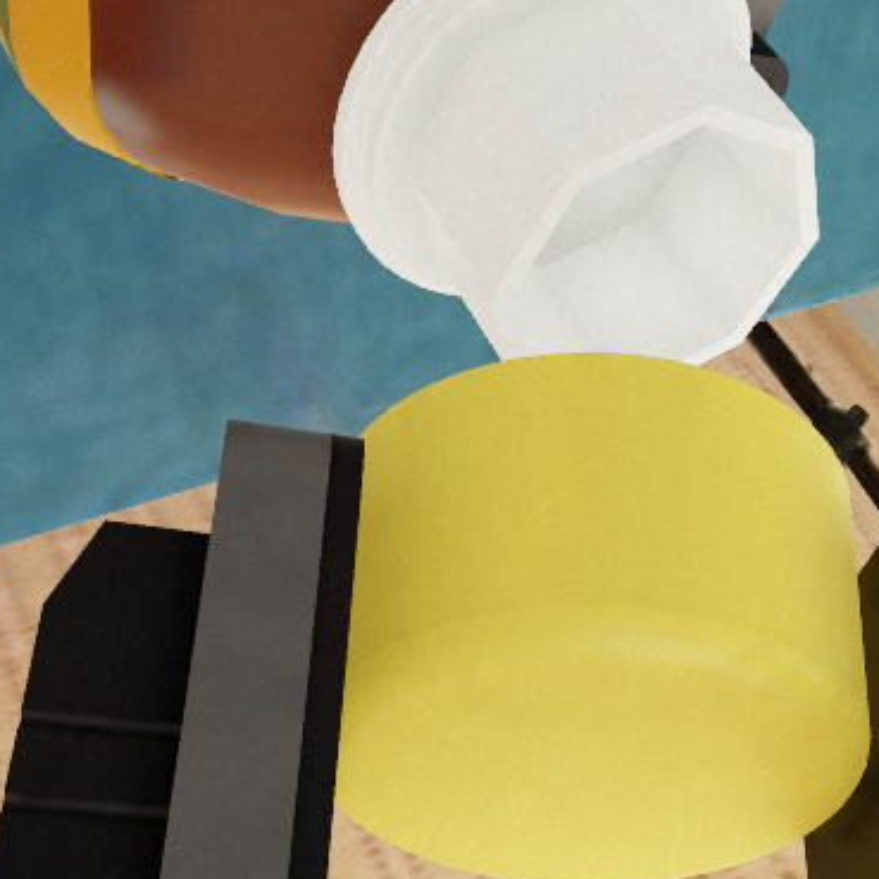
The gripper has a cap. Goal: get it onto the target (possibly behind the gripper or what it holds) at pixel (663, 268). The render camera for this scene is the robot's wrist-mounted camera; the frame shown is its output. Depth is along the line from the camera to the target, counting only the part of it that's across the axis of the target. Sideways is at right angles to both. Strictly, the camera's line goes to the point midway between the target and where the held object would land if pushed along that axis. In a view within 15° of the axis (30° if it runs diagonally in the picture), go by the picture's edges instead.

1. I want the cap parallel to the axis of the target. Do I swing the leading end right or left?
Left
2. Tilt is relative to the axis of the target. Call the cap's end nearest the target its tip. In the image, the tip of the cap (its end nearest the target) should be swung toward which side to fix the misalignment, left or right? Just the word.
left
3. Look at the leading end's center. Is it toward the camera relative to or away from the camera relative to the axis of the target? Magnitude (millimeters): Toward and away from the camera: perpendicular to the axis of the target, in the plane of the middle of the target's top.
Toward, 5.3 mm
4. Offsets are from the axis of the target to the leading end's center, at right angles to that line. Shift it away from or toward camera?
Away
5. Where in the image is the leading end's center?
[591, 522]
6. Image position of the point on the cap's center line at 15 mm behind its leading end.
[591, 743]
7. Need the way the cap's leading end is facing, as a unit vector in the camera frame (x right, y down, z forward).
[-0.01, -0.84, 0.55]
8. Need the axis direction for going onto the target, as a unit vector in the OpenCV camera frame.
[-0.46, -0.74, 0.49]
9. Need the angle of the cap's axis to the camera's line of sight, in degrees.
54 deg
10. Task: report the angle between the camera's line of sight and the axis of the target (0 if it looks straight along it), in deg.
52 deg
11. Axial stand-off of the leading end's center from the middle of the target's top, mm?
16.7 mm
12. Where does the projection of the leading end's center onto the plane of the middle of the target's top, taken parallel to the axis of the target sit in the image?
[475, 338]
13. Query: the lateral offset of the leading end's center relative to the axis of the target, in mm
13.9 mm
